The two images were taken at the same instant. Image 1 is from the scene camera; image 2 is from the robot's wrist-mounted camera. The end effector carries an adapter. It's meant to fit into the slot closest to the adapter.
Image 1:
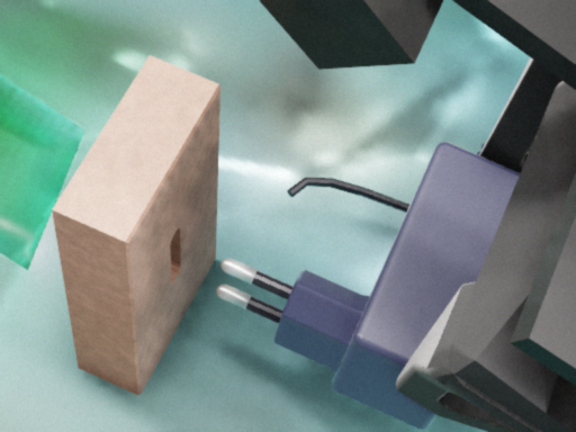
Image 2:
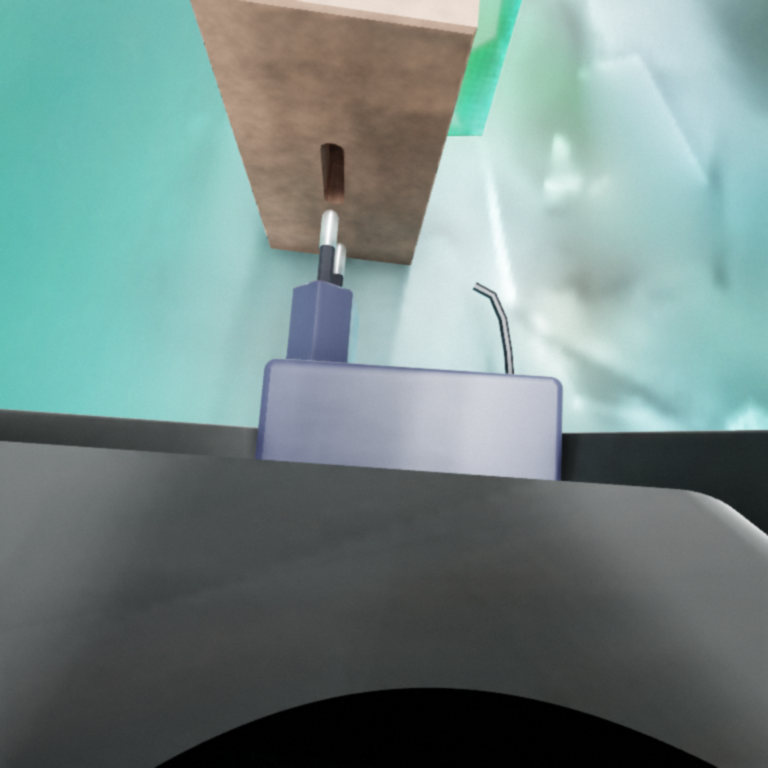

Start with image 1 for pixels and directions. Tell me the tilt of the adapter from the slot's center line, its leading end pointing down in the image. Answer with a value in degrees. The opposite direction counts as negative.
0
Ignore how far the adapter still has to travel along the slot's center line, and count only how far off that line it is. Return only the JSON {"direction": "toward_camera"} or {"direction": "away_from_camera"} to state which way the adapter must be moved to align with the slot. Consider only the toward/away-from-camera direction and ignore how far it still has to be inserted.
{"direction": "toward_camera"}
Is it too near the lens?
No
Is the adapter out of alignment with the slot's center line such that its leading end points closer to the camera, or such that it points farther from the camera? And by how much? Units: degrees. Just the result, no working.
5° closer
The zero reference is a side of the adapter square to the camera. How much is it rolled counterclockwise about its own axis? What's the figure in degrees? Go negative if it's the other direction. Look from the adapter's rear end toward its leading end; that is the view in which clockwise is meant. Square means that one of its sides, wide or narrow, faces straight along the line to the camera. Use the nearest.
-20
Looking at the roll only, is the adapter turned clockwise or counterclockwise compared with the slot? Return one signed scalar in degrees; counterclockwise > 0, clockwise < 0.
5
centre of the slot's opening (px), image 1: (175, 255)
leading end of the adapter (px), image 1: (219, 275)
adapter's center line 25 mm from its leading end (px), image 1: (309, 315)
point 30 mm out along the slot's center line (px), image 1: (283, 303)
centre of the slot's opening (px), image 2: (333, 176)
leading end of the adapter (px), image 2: (335, 228)
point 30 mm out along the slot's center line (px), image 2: (318, 289)
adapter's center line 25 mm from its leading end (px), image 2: (327, 325)
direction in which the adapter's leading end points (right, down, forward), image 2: [0.07, -0.99, 0.12]
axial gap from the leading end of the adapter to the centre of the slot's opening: 11.5 mm
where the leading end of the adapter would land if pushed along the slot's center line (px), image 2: (340, 187)
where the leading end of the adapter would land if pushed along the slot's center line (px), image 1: (179, 257)
